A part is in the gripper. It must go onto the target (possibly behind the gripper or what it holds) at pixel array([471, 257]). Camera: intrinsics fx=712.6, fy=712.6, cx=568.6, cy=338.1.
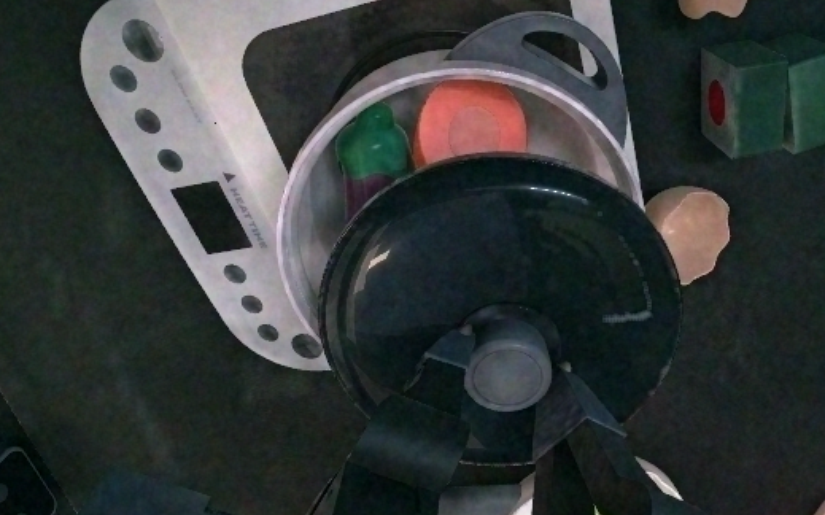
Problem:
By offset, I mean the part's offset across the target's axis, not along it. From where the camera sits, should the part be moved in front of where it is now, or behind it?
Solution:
in front
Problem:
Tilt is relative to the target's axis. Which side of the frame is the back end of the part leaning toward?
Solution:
Left
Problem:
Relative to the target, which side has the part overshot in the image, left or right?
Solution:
Right
